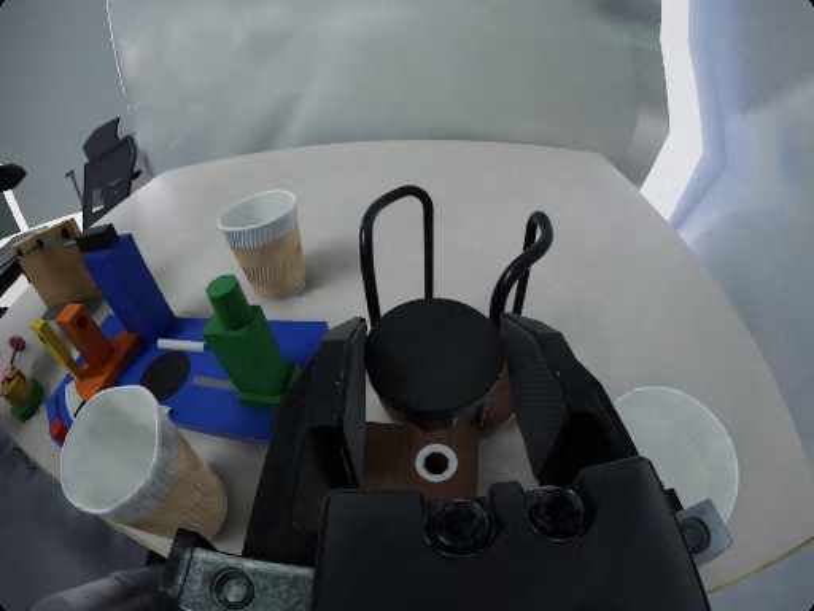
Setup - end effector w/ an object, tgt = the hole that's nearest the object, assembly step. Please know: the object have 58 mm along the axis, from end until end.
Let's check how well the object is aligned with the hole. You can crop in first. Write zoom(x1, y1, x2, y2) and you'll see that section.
zoom(360, 350, 520, 510)
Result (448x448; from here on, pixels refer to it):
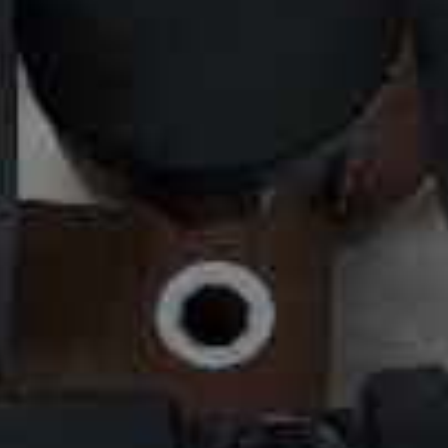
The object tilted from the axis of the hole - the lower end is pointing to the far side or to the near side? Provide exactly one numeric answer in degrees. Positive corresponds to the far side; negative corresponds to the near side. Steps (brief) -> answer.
Lower end at (202, 220)
50 mm back along its center line: (207, 36)
If it were straight, that would be at (201, 8)
The difference has a component of 27.4 px to the near side
At about 7.08 px/mm, that's 27.4 / 7.08 = 3.9 mm
Its upper end leans asin(3.9 / 50) = 4° that way, so its lower end points to the far side
=> 4
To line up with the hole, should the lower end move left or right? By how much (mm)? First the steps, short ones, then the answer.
Lower end at (202, 220), hole at (215, 313)
Gap along the axis ≈ 27.3 mm
Pushed straight in, it lands at (202, 290)
Its miss has a component of 13.7 px left
Scale that way ≈ 5.8 px/mm
Offset = 13.7 / 5.8 = 2.4 mm
=> right, 2.4 mm
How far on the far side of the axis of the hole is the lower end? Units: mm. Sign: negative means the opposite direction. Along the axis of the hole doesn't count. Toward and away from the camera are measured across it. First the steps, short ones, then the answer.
Lower end at (202, 220), hole at (215, 313)
Gap along the axis ≈ 27.3 mm
Pushed straight in, it lands at (202, 290)
Its miss has a component of 22.5 px to the far side
Scale that way ≈ 5.18 px/mm
Offset = 22.5 / 5.18 = 4.3 mm
=> 4.3
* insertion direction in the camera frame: [0.06, 0.74, 0.67]
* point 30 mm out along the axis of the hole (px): (217, 237)
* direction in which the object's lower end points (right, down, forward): [0.05, 0.69, 0.72]
